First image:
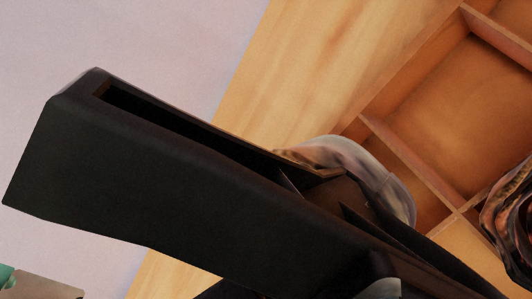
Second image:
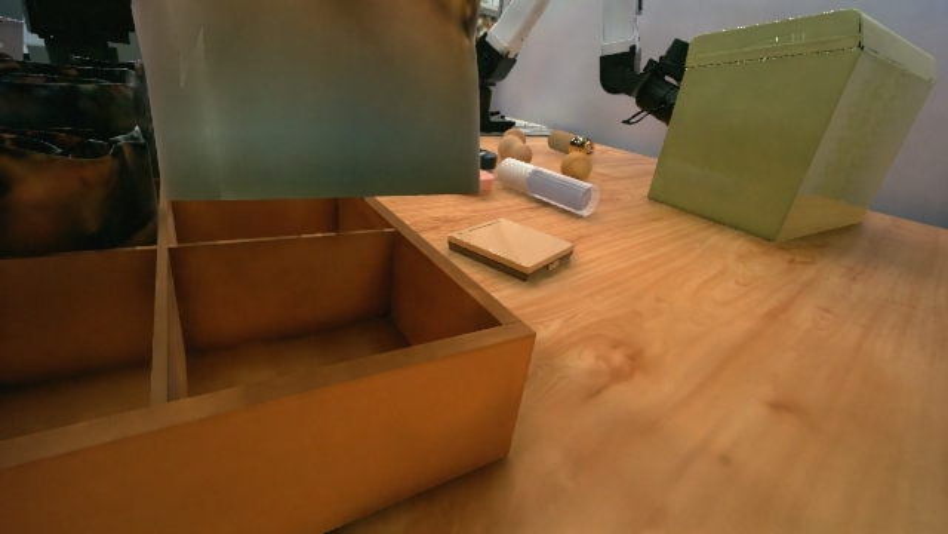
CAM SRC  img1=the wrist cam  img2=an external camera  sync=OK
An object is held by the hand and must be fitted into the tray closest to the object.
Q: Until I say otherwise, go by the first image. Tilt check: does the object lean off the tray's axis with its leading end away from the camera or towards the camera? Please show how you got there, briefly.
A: Leading end at (334, 206)
10 mm back along its center line: (329, 211)
If it were straight, that would be at (326, 207)
The difference has a component of 2.1 px towards the camera
At about 1.56 px/mm, that's 2.1 / 1.56 = 1.3 mm
Its back end leans asin(1.3 / 10) = 7° that way, so its leading end points away from the camera
Answer: away
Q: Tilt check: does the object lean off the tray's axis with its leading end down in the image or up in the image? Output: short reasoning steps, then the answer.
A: Leading end at (334, 206)
10 mm back along its center line: (329, 211)
If it were straight, that would be at (326, 207)
The difference has a component of 4.5 px down in the image
At about 1.8 px/mm, that's 4.5 / 1.8 = 2.5 mm
Its back end leans asin(2.5 / 10) = 14° that way, so its leading end points up in the image
Answer: up
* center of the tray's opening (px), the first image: (355, 202)
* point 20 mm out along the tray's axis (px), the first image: (341, 205)
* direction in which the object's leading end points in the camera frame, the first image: [0.45, -0.16, 0.88]
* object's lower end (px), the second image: (325, 197)
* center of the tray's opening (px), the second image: (324, 284)
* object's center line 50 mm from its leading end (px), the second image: (313, 7)
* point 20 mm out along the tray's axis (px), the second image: (324, 223)
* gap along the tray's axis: 28.0 mm
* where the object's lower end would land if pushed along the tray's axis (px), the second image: (326, 284)
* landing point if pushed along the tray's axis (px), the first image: (354, 202)
